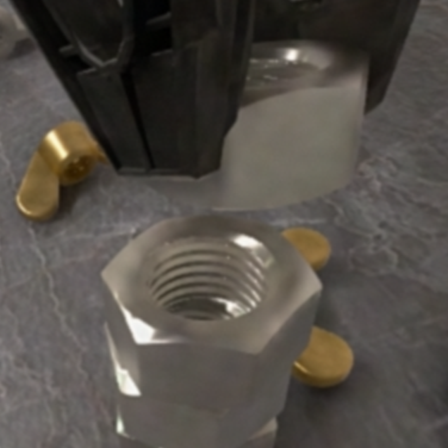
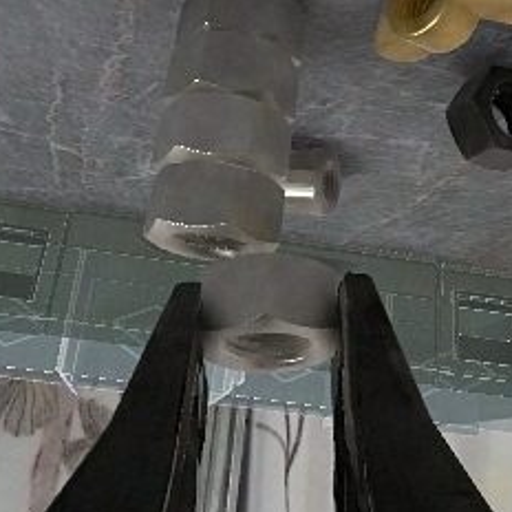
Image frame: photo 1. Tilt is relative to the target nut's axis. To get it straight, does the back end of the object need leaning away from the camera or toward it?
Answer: Toward the camera

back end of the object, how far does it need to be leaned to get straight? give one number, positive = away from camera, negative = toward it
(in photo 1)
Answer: -13°

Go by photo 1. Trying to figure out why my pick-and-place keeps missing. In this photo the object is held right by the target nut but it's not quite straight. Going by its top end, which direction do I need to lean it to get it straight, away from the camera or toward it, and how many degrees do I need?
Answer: Toward the camera, 13°

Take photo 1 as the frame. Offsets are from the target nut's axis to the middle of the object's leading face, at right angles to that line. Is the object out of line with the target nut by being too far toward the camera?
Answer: No

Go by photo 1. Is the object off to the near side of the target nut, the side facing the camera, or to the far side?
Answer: far

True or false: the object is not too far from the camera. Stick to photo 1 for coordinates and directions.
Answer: False

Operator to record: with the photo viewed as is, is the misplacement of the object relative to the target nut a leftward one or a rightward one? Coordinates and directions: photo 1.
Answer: Rightward

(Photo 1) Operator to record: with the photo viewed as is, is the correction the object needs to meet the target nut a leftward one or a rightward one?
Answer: Leftward

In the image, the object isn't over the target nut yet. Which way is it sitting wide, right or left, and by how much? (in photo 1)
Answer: Right, 4.4 mm

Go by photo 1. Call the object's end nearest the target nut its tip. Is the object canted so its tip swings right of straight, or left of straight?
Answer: Right
